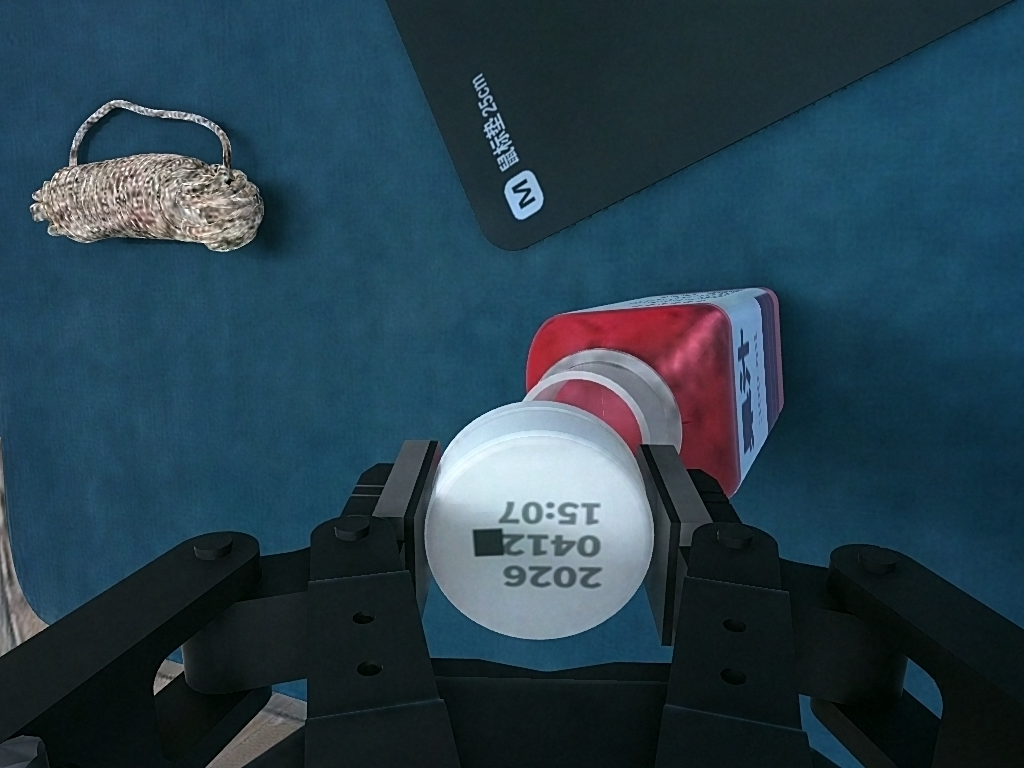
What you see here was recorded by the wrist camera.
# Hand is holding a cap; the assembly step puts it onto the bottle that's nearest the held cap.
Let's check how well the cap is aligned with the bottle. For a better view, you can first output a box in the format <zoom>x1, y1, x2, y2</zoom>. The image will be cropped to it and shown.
<zoom>360, 210, 810, 660</zoom>
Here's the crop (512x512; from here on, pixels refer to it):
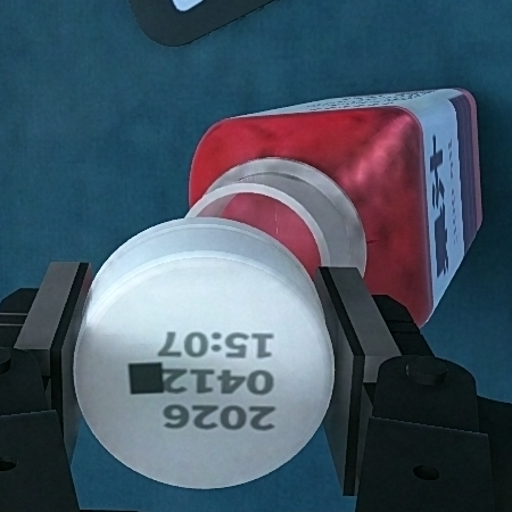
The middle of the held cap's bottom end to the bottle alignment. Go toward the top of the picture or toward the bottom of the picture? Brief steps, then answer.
Leading end at [202, 330], bottle at [249, 265]
Gap along the axis ≈ 35.5 mm
Pushed straight on, it lands at [268, 281]
Its miss has a component of 14.8 px toward the bottom of the picture
Scale that way ≈ 4.8 px/mm
Offset = 14.8 / 4.8 = 3.1 mm
Answer: up
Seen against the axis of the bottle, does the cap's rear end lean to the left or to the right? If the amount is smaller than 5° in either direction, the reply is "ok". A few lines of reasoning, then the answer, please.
Leading end at [202, 330]
10 mm back along its center line: [203, 357]
If it were straight, that would be at [178, 348]
The difference has a component of 22.8 px to the right
At about 5.94 px/mm, that's 22.8 / 5.94 = 3.8 mm
Its rear end leans asin(3.8 / 10) = 22° that way, so its leading end points to the left
Answer: right
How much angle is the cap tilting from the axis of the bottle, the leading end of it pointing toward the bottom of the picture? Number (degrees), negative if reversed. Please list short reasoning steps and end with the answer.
Leading end at [202, 330]
10 mm back along its center line: [203, 357]
If it were straight, that would be at [178, 348]
The difference has a component of 7.8 px toward the bottom of the picture
At about 6.12 px/mm, that's 7.8 / 6.12 = 1.3 mm
Its rear end leans asin(1.3 / 10) = 7° that way, so its leading end points toward the top of the picture
Answer: -7
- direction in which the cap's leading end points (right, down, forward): [0.02, -0.28, 0.96]
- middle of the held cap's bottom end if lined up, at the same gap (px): [180, 310]
